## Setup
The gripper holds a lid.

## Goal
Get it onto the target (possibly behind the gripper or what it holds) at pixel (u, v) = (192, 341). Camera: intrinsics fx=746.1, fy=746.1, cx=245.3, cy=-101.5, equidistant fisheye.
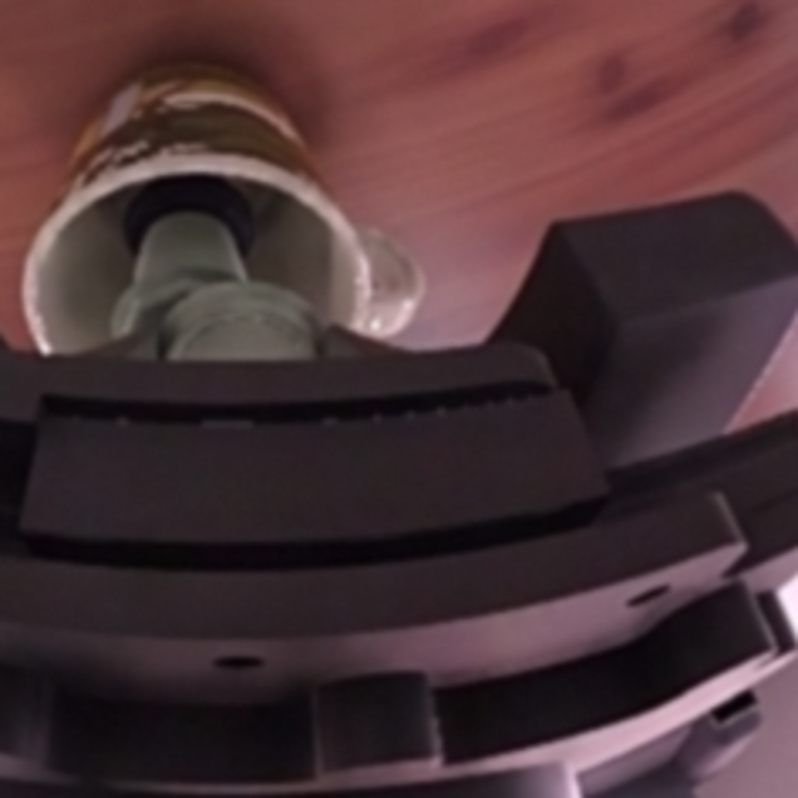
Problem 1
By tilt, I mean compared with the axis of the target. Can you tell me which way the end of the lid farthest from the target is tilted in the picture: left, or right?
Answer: Left
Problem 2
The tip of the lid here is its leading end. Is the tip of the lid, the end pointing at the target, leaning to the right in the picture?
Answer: Yes
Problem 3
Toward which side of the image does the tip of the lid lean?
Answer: Right
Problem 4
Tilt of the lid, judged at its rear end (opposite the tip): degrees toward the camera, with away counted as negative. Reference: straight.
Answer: 9°
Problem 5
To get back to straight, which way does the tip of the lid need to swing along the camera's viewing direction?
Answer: Toward the camera
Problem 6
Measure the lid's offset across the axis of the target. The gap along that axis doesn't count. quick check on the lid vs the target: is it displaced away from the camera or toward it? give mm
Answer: toward the camera, 2 mm
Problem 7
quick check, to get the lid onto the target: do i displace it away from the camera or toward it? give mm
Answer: away from the camera, 2 mm
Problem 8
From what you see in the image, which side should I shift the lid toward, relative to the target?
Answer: The left
